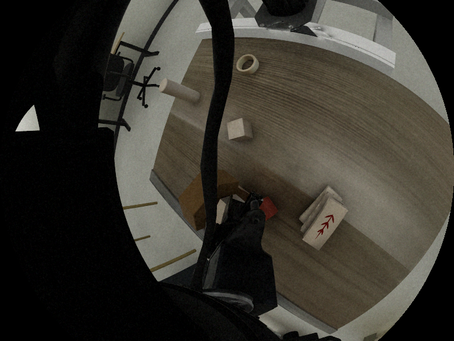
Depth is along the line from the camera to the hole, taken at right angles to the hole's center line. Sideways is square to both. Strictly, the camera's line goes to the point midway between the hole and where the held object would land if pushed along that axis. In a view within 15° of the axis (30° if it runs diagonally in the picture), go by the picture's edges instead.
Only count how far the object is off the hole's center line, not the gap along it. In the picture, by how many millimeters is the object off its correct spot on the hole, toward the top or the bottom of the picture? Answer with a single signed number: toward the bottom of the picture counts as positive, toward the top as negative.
-5.5 mm
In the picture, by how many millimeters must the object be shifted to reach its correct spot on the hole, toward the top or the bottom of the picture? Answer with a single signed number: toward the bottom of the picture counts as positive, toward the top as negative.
+5.5 mm
